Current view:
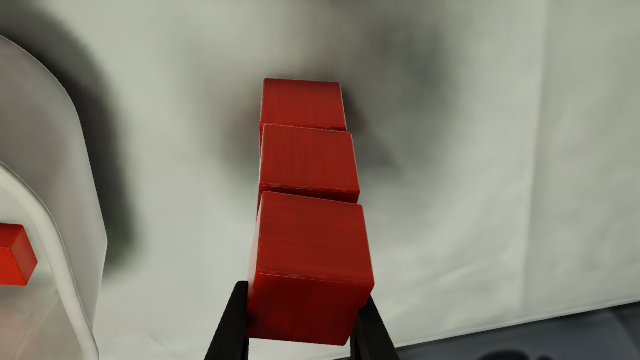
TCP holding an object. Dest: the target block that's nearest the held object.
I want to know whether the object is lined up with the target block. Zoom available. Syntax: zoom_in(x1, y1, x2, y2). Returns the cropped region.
zoom_in(200, 150, 410, 360)
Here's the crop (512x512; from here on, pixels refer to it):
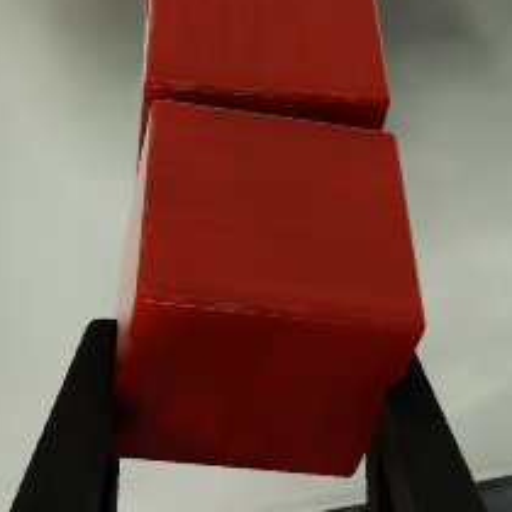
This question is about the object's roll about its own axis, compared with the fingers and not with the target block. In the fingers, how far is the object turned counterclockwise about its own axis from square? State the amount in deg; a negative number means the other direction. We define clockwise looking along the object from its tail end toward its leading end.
-10
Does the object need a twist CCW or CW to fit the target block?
It needs a 4° twist CCW.
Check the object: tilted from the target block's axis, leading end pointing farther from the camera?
yes
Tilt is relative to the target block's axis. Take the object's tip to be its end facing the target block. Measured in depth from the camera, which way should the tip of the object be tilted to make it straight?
Toward the camera
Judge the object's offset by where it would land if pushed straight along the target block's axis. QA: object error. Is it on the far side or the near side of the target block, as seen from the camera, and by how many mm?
Far side, 1.6 mm
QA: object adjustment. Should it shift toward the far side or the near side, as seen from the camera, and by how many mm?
Near side, 1.6 mm
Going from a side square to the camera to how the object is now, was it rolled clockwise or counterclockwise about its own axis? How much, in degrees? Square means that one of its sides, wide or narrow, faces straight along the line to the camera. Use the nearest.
clockwise, 12 deg
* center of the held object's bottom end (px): (252, 197)
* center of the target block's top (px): (254, 175)
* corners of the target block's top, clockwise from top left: (143, 80), (394, 100), (347, 255), (128, 241)
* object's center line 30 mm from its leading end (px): (255, 390)
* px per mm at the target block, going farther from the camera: 5.0
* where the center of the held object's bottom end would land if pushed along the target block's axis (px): (252, 183)
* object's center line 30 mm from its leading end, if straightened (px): (258, 397)
